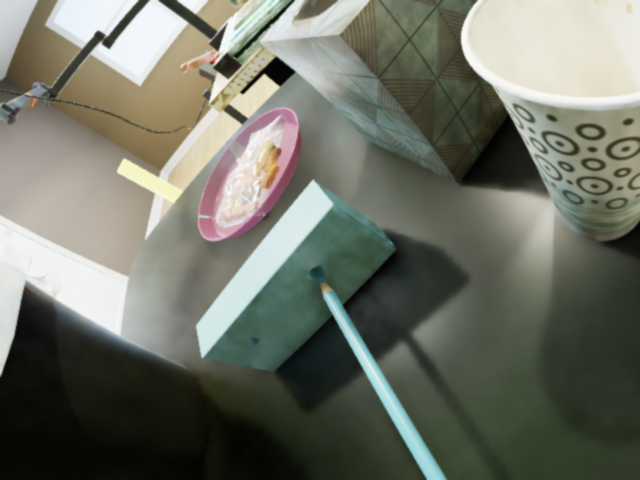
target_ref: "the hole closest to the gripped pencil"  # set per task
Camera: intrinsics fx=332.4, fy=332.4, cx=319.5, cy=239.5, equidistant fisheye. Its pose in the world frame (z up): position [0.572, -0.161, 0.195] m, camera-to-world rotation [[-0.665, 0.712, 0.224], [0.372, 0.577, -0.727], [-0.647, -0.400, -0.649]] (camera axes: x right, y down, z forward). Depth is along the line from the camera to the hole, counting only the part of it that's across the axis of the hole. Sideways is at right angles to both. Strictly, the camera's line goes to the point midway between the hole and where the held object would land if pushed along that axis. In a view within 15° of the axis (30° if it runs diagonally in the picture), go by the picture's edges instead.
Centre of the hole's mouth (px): (316, 273)
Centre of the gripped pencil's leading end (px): (319, 278)
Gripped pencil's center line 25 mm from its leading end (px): (336, 308)
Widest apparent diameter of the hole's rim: 18 px
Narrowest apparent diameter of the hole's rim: 12 px
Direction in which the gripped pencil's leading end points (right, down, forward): [-0.37, -0.58, 0.73]
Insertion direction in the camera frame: [-0.37, -0.58, 0.73]
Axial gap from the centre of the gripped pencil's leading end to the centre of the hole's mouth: 2 mm
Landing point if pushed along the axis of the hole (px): (318, 275)

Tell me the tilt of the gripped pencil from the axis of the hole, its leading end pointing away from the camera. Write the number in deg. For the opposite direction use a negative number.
0

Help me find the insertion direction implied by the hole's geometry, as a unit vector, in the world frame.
[0.00, -1.00, 0.00]

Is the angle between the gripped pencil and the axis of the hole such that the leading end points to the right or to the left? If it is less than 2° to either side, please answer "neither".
neither

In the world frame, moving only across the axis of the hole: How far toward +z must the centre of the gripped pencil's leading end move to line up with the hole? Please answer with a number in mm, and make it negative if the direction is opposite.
3

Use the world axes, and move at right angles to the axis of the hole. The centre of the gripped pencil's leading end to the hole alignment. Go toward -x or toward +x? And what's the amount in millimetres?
1 mm -x

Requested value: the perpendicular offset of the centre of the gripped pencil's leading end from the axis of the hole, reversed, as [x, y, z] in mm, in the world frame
[-1.2, 0.0, 2.5]
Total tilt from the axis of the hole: 0°
